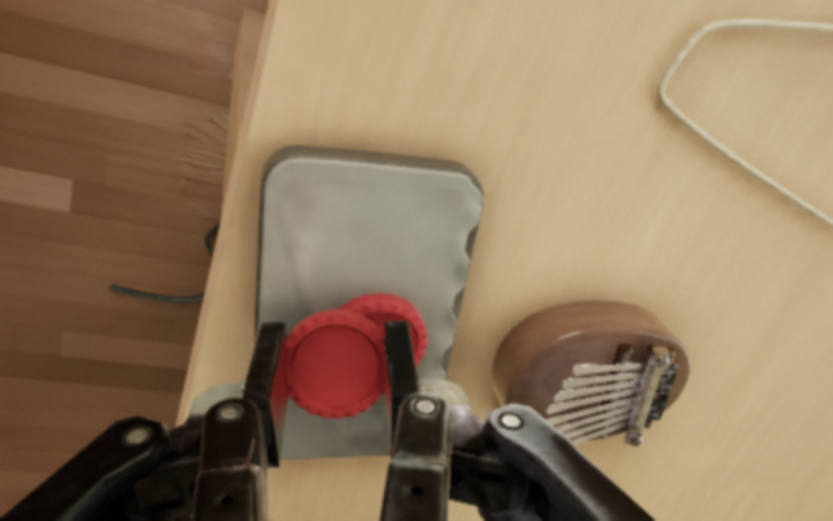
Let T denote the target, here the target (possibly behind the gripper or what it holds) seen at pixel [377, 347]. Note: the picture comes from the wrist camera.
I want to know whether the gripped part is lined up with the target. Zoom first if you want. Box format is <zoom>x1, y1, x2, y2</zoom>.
<zoom>210, 180, 510, 480</zoom>
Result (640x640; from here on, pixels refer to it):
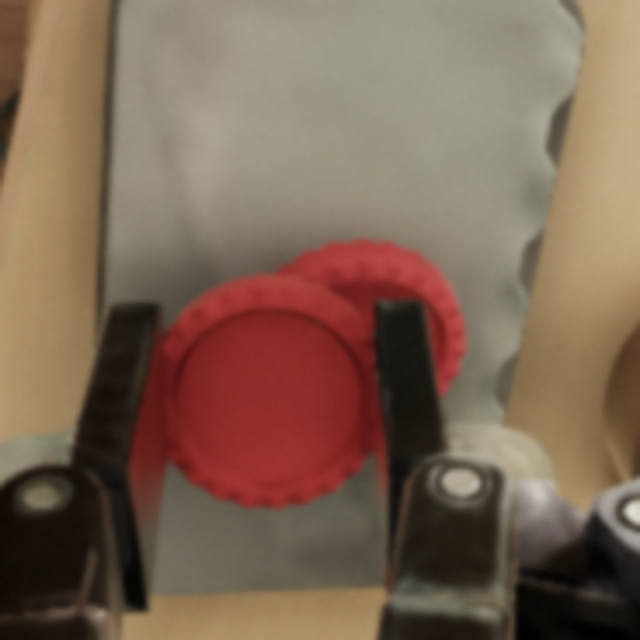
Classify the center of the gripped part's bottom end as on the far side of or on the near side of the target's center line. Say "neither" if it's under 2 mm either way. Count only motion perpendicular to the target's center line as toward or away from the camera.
Near side
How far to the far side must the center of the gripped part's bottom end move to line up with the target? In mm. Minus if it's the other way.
+3.2
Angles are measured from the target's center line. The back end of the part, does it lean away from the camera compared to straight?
No
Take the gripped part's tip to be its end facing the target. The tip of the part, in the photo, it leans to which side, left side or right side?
right
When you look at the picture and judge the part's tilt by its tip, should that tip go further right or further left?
The tip should go further left.
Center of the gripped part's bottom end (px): [271, 383]
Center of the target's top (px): [358, 356]
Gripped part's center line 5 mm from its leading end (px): [269, 397]
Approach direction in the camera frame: [-0.21, -0.49, 0.84]
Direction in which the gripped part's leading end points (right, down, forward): [-0.08, -0.23, 0.97]
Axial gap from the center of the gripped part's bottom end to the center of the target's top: 5.3 mm
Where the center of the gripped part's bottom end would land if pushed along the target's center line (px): [266, 359]
